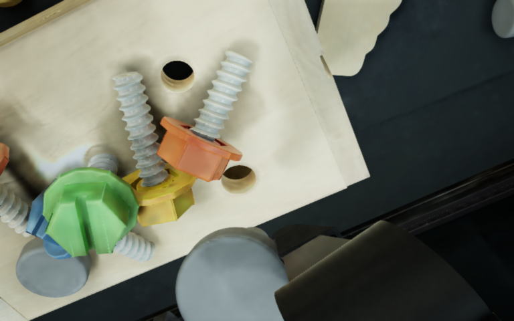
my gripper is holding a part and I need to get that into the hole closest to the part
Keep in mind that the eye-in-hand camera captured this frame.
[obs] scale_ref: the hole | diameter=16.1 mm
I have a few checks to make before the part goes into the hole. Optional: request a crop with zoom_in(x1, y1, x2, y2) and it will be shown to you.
zoom_in(110, 80, 350, 320)
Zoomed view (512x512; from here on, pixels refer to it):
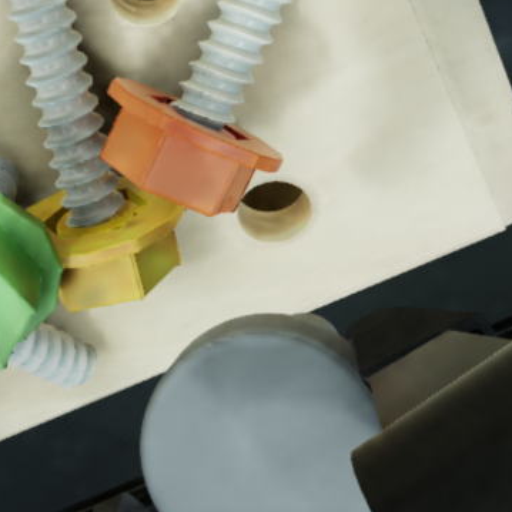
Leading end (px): (304, 350)
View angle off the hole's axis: 36 deg
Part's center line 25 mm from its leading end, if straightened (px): (322, 458)
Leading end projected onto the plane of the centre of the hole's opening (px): (282, 214)

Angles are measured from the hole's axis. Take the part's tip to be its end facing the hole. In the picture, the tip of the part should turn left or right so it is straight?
left

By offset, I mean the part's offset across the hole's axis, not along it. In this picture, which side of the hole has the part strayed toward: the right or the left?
It has strayed toward the right.

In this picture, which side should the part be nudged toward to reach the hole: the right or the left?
It should be nudged toward the left.

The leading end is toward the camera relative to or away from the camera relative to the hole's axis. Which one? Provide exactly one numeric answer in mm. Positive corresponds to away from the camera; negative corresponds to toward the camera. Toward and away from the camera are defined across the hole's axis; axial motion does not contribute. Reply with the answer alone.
0.8

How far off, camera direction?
0.8 mm too far from the camera.

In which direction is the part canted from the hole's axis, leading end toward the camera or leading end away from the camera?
Away

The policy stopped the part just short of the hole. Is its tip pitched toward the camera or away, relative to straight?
Its tip is pitched away from the camera.
